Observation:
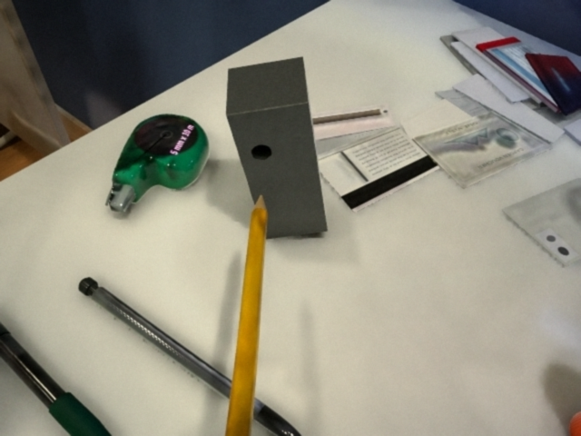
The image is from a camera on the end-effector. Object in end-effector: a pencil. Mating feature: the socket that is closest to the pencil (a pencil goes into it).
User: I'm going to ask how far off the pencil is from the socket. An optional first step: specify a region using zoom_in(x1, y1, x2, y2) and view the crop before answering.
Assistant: zoom_in(200, 100, 360, 260)
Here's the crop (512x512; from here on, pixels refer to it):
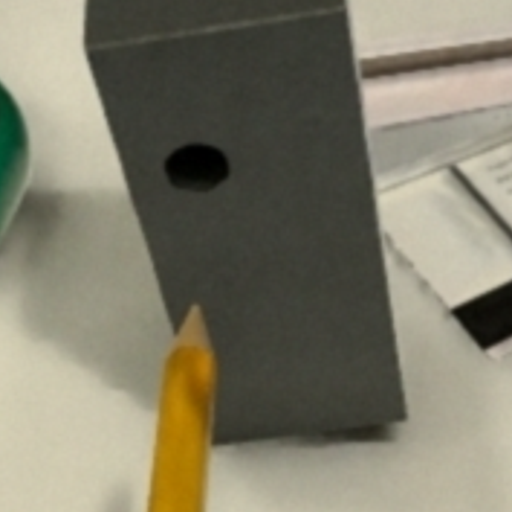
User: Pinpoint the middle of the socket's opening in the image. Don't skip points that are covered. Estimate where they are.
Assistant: (196, 168)
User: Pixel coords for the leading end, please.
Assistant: (196, 306)
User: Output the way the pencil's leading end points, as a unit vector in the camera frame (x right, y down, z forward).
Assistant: [0.01, -0.62, 0.79]
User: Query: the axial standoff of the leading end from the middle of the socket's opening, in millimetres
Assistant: 27.1 mm
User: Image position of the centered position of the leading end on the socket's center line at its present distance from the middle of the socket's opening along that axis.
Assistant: (199, 297)
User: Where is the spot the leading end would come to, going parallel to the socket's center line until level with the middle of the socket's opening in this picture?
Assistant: (193, 177)
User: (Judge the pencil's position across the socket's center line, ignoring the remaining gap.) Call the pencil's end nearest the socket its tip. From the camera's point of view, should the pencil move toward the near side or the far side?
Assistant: Toward the near side.
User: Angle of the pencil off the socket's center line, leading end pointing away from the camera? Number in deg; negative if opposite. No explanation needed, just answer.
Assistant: 12
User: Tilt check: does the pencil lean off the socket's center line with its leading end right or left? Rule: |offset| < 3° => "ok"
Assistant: Right
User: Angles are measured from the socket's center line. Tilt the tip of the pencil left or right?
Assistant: Left
